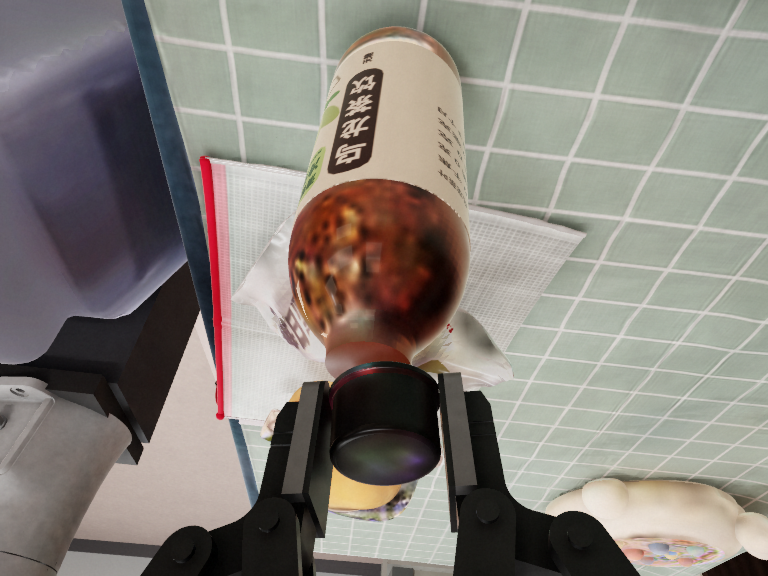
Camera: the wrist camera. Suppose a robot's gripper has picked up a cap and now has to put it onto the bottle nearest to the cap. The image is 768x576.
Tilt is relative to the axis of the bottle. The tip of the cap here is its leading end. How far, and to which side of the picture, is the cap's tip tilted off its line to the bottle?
4° to the left
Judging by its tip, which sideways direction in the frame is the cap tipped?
Left
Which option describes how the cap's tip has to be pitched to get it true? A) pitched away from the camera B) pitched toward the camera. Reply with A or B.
B
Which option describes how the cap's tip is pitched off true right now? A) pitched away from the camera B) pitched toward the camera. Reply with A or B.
A
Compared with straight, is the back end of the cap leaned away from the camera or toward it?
Toward the camera
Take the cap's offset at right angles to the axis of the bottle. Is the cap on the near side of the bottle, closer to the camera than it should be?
No
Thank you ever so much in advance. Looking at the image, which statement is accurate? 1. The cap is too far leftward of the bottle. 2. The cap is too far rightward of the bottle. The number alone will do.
2
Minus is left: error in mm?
5.8 mm
